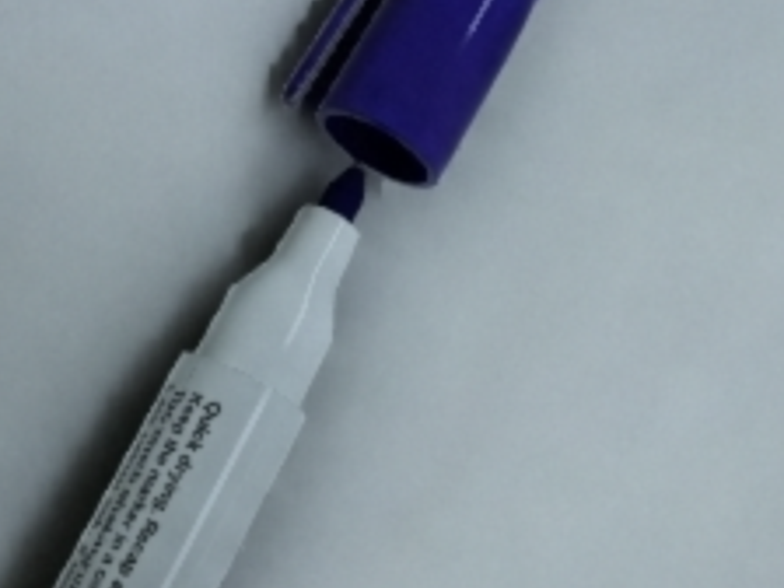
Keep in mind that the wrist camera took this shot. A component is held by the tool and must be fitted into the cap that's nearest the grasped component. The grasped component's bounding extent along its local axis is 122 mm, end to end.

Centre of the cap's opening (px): (376,150)
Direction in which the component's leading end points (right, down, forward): [0.44, -0.87, 0.22]
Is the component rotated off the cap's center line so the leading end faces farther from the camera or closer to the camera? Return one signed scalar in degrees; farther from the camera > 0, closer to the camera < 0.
4.5
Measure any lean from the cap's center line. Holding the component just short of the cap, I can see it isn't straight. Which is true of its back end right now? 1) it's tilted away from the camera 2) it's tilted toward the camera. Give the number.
2
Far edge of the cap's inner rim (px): (367,165)
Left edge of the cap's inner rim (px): (325,119)
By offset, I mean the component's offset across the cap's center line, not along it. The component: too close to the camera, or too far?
Too far
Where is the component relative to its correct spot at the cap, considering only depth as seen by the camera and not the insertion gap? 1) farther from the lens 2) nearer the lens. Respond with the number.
1
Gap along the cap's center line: 2 mm
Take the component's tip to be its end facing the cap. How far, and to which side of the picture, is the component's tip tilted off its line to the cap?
2.1° to the left
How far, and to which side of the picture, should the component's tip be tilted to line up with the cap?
2.1° to the right
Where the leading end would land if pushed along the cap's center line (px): (368,152)
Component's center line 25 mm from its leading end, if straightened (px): (249,356)
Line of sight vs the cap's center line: 71.5°
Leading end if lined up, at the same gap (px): (367,165)
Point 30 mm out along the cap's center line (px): (241,381)
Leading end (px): (359,167)
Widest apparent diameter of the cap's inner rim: 119 px
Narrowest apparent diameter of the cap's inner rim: 38 px
